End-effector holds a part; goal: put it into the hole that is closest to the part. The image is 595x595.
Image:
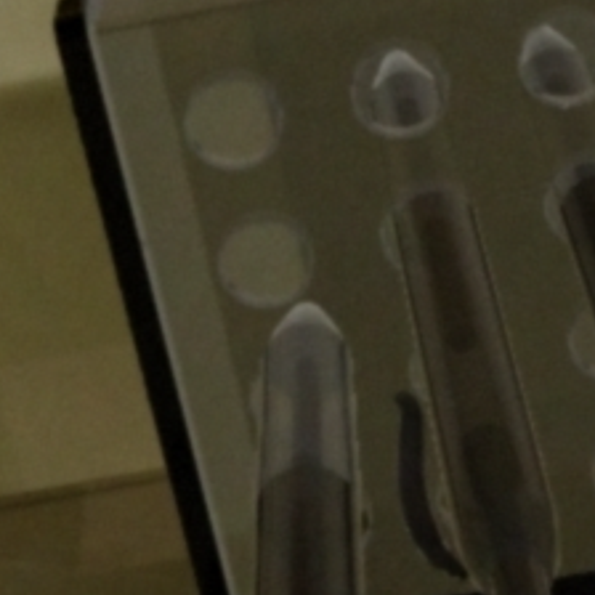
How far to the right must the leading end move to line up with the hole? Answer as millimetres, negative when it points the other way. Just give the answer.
-4.9

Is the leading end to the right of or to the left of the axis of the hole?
Right

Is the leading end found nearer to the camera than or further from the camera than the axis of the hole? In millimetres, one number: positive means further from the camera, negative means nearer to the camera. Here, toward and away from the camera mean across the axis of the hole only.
-0.3

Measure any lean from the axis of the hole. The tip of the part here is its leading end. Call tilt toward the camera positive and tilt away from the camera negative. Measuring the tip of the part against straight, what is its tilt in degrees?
-7°

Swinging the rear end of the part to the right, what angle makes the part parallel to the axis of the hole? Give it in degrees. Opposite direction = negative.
0
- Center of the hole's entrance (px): [266, 265]
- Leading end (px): [306, 314]
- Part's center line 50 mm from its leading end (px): [307, 492]
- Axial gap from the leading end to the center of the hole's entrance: 13.5 mm
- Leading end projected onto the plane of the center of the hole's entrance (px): [306, 263]
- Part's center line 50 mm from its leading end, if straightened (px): [310, 545]
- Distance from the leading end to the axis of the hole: 4.9 mm
